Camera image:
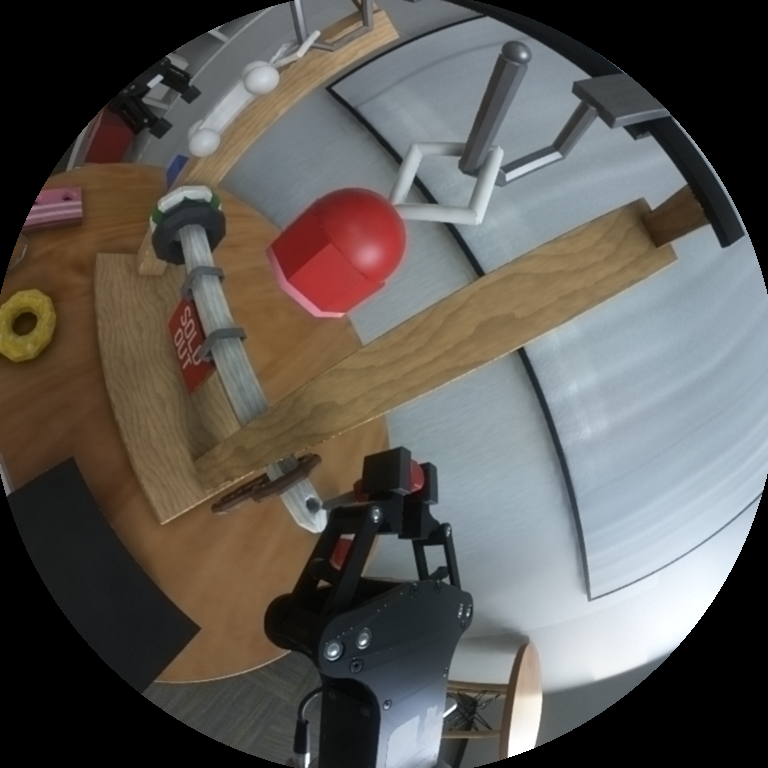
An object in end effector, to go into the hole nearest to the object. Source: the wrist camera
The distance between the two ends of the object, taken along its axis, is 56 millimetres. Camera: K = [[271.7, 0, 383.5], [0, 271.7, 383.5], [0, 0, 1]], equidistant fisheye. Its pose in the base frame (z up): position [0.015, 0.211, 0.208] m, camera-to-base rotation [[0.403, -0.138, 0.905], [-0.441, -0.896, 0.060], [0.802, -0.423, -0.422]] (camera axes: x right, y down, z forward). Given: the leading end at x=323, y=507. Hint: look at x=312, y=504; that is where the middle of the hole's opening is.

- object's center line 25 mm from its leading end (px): x=359, y=494
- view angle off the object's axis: 45°
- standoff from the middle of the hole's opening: 0.0046 m
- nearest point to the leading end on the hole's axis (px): x=318, y=502
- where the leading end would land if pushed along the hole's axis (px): x=317, y=508

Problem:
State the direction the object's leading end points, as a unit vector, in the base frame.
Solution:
[-0.04, -0.07, -1.00]

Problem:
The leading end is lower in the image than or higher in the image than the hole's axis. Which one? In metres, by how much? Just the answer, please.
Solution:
0.0029 m lower

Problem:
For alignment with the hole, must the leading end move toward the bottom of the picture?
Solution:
no

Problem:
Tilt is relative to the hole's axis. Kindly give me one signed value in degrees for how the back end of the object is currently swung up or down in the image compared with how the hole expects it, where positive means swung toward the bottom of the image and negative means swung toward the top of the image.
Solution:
-5°

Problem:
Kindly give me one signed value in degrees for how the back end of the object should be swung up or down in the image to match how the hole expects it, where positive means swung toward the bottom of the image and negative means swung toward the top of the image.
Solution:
+5°

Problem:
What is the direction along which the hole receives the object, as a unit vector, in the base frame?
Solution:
[0.00, 0.00, -1.00]

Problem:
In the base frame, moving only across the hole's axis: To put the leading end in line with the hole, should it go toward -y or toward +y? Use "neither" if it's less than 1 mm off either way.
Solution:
+y

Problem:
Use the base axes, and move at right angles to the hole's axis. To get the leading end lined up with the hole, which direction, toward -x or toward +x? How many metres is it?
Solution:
0.0011 m -x
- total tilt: 5°
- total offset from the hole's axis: 0.0037 m
